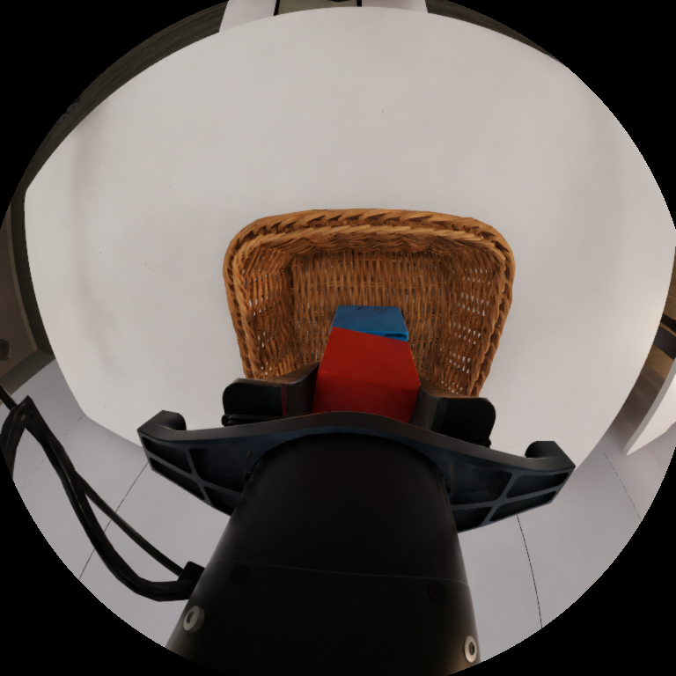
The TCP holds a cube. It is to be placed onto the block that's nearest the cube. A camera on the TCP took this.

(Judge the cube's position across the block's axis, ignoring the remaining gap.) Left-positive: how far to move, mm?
-3 mm
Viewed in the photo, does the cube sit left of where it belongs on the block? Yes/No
Yes
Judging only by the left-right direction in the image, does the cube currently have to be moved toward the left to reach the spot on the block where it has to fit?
No
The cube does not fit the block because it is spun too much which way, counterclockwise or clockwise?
clockwise
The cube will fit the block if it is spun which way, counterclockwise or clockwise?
counterclockwise
